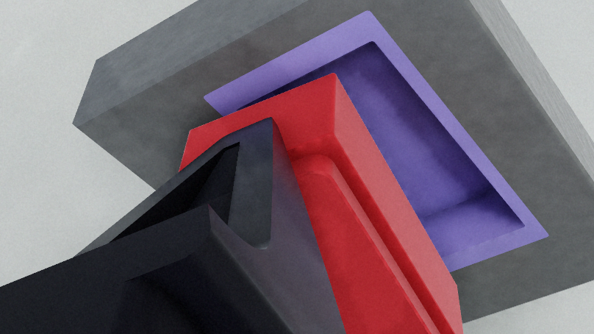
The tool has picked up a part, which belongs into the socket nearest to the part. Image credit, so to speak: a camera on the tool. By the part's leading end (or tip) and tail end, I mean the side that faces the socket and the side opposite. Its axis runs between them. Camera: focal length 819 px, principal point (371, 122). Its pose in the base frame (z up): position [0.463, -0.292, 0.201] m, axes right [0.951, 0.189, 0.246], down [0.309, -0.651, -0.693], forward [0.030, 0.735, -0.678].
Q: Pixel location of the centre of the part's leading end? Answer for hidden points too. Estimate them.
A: (333, 214)
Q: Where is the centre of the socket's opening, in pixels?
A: (391, 172)
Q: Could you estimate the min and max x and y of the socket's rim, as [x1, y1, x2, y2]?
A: [235, 40, 525, 271]
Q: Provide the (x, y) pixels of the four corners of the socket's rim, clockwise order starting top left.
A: (235, 110), (373, 40), (525, 226), (404, 271)
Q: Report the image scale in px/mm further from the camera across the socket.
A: 3.2
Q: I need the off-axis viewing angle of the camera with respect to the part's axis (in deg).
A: 42 degrees
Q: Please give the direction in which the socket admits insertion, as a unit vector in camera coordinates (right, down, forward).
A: [0.00, -0.70, 0.72]
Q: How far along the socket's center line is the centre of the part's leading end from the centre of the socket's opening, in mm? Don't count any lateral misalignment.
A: 8 mm
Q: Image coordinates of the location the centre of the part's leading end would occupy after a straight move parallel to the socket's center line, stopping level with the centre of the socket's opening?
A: (334, 186)
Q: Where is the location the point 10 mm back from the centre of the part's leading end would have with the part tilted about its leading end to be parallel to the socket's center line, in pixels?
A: (331, 252)
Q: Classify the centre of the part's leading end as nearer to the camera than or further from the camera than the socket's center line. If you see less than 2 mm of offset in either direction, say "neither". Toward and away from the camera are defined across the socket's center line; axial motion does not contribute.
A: Further
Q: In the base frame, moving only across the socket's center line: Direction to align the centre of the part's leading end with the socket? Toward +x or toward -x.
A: +x
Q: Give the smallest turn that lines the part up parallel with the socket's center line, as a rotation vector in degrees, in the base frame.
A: [8, 2, 1]
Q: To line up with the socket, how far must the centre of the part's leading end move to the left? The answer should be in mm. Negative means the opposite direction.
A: -12
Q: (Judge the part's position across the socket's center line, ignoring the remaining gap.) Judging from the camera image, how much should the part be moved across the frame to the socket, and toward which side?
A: 12 mm toward the right
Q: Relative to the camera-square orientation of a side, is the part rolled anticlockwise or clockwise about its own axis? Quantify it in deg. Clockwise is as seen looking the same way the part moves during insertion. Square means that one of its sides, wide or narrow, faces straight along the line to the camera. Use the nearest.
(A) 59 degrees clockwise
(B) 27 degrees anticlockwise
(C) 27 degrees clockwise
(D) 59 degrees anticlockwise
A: B
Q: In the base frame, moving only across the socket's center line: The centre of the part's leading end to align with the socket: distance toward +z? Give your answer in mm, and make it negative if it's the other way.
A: 7
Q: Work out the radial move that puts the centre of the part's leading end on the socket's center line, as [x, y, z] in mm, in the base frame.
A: [10.5, 2.0, 7.3]
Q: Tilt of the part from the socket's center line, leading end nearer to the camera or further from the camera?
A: Further
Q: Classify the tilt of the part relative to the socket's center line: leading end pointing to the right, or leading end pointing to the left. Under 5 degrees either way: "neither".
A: neither
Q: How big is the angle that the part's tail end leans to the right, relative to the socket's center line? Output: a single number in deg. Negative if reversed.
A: 1
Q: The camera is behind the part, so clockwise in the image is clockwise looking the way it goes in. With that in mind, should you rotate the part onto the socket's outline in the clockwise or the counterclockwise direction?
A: Rotate it in the counterclockwise direction.
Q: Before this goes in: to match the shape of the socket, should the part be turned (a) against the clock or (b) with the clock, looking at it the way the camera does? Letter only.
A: a
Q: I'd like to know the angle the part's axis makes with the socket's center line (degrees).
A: 9 degrees
